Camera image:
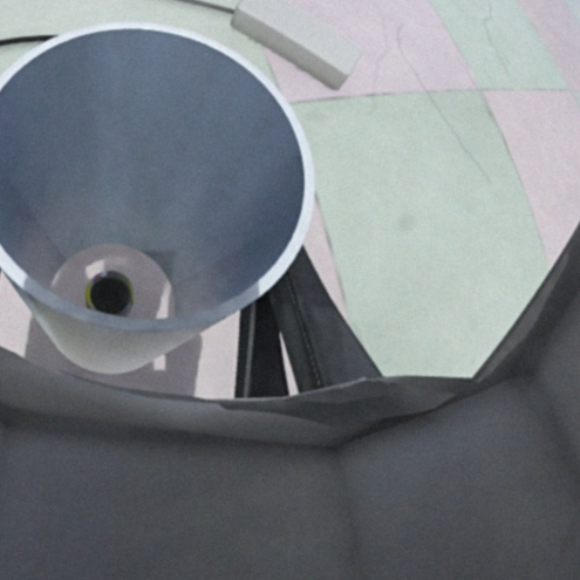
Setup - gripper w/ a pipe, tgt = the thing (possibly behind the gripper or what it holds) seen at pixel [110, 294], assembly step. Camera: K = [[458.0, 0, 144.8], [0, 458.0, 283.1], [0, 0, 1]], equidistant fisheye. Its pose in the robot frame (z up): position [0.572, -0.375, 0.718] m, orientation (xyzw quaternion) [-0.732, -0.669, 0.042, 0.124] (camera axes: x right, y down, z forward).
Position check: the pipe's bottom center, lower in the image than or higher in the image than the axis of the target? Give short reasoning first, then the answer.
Bottom at (111, 305), target at (110, 294)
Gap along the axis ≈ 9.0 mm
Pushed straight on, it lands at (110, 308)
Its miss has a component of 14.5 px down in the image
Scale that way ≈ 2.14 px/mm
Offset = 14.5 / 2.14 = 6.8 mm
Answer: Lower

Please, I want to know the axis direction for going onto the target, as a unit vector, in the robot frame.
[0.00, 0.00, -1.00]

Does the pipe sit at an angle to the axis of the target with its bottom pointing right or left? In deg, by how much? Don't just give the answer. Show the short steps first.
Bottom at (111, 305)
50 mm back along its center line: (117, 275)
If it were straight, that would be at (116, 276)
The difference has a component of 1.3 px right
At about 3.02 px/mm, that's 1.3 / 3.02 = 0.4 mm
Its upper end leans asin(0.4 / 50) = 0° that way
Answer: 0°

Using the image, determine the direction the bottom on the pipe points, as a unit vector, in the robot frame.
[0.00, -0.01, -1.00]
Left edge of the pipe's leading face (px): (42, 303)
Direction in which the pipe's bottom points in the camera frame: [-0.11, 0.24, 0.96]
